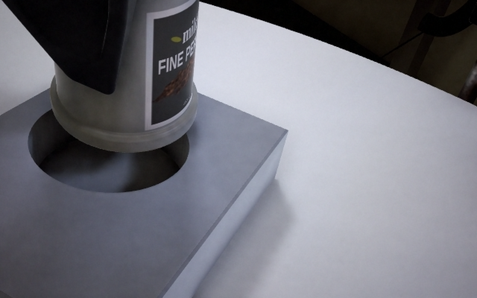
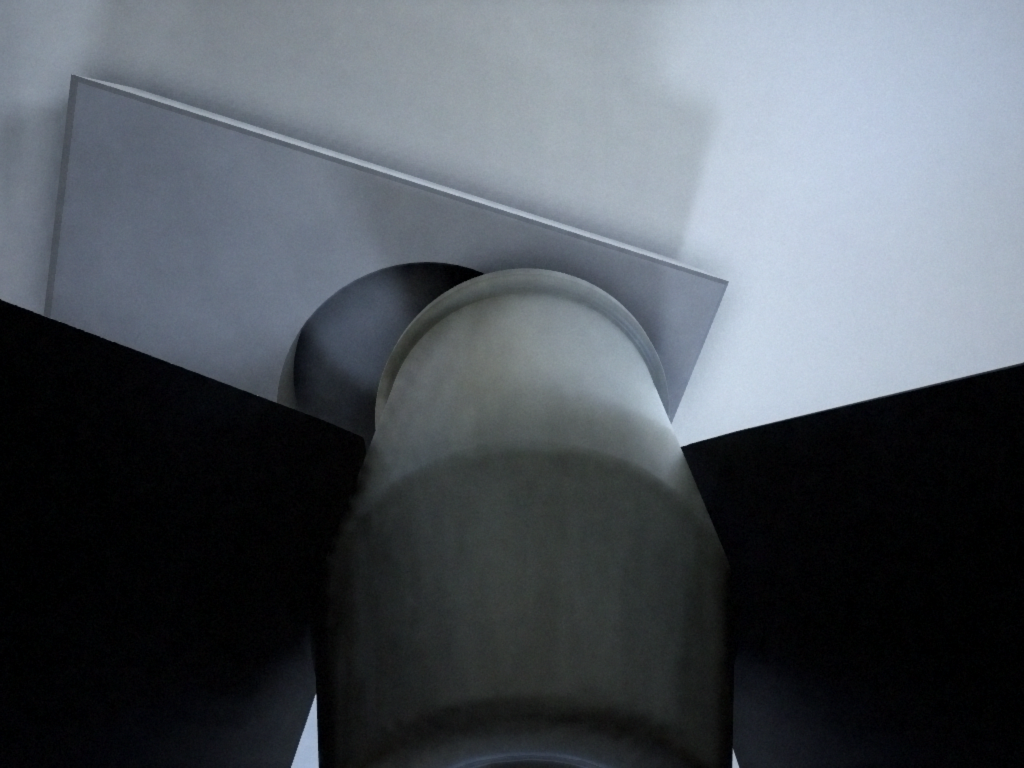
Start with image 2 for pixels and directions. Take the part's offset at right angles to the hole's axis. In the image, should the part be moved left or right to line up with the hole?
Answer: Left

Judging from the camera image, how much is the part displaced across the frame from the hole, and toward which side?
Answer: 14.8 mm toward the right

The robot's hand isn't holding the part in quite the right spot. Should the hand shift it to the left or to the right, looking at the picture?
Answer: It should shift it to the left.

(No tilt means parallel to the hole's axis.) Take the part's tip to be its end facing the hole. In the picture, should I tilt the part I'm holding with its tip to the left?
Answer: Yes
